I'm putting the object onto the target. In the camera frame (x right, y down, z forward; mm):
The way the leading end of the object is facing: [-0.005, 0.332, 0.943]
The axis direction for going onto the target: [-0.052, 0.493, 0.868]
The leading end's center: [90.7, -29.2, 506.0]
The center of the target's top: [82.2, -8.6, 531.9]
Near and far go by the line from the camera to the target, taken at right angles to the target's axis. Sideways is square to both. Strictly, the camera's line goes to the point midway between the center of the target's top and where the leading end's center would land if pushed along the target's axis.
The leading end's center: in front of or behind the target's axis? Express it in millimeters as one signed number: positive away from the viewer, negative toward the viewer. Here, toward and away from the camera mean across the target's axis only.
7.3
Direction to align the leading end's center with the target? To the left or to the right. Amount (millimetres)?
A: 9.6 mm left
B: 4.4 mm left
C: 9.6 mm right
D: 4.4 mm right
B
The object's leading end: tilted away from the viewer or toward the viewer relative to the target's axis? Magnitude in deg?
10.5° away
